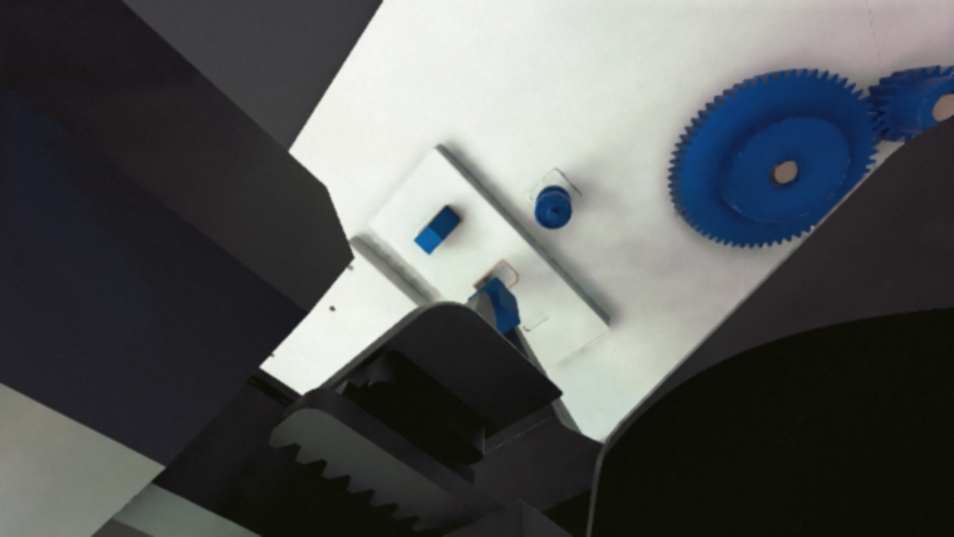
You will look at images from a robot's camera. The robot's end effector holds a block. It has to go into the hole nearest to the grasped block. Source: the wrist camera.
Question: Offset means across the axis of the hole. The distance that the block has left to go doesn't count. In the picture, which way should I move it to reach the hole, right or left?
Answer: right
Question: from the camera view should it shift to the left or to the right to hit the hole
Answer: to the right
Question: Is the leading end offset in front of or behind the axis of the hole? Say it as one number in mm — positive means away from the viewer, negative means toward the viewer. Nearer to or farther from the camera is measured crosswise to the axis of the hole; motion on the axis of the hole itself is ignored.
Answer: -1.2
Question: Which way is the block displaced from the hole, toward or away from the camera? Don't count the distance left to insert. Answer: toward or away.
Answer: toward
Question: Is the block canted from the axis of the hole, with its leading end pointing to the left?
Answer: yes
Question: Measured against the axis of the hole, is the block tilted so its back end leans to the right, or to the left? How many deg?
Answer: 9° right
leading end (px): (487, 293)
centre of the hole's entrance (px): (496, 282)
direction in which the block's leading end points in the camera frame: [0.02, -0.45, 0.89]
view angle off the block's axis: 31°
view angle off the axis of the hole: 28°
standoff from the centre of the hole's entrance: 14.0 mm
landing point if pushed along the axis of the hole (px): (492, 279)
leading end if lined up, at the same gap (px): (492, 297)
